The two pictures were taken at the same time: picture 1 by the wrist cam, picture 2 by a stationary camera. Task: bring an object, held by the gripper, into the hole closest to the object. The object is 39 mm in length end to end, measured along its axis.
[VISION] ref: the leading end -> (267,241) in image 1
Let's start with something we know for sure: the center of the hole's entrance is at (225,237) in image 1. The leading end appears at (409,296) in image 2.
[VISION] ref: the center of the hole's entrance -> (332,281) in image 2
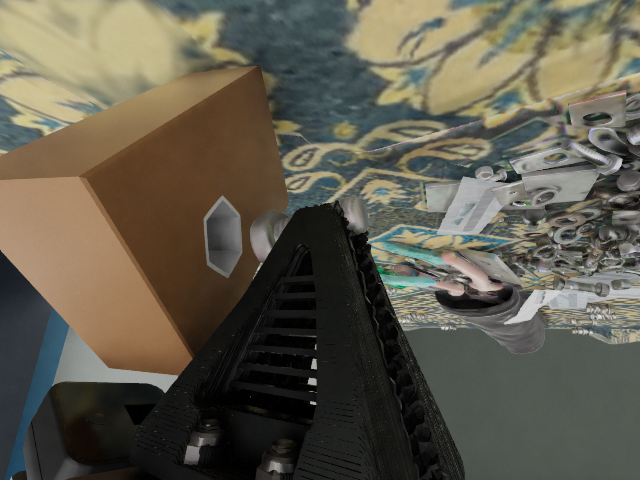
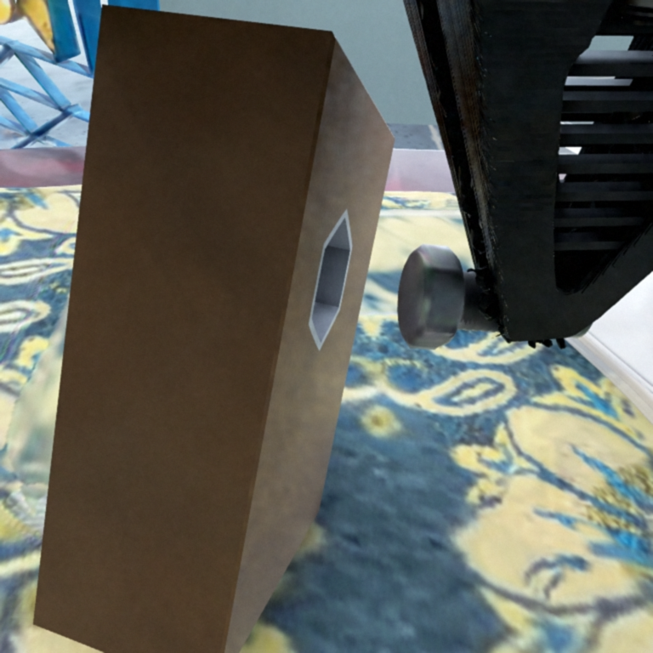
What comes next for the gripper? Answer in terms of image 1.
Swing the object's rear end 14° toward the bottom of the picture and 18° further from the camera, pivoting on its leading end. Then push it straight in.
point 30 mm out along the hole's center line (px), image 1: (301,237)
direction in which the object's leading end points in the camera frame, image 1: [-0.84, 0.24, 0.50]
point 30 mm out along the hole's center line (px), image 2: (473,311)
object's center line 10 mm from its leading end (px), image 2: (455,300)
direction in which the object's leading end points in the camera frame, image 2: [-0.99, -0.07, -0.15]
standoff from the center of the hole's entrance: 16.8 mm
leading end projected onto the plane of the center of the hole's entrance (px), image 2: (331,279)
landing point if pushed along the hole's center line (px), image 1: (226,241)
